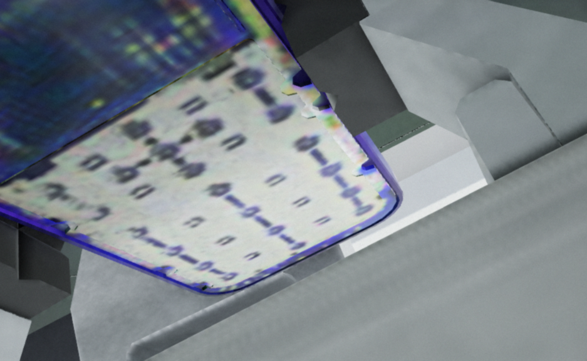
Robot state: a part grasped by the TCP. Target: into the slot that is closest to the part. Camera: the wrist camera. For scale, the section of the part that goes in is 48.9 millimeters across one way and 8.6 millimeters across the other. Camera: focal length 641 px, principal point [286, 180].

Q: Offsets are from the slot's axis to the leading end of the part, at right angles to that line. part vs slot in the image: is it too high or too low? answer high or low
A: high

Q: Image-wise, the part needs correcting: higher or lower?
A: Lower

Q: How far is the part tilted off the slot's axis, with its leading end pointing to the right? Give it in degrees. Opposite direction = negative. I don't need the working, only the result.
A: 5.1

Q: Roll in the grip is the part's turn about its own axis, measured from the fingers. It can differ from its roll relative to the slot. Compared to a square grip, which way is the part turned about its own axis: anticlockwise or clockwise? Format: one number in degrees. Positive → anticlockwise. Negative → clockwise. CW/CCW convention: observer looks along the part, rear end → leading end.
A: -1.1

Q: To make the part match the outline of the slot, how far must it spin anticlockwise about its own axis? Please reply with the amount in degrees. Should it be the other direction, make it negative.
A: 1.2

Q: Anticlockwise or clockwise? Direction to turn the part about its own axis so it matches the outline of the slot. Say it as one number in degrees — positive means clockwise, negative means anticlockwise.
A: -1.2
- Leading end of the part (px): [307, 242]
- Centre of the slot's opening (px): [210, 325]
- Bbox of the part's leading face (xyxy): [233, 194, 391, 293]
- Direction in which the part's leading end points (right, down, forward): [0.40, 0.36, 0.84]
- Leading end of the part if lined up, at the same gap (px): [172, 309]
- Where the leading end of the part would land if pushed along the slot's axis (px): [331, 266]
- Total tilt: 5.1°
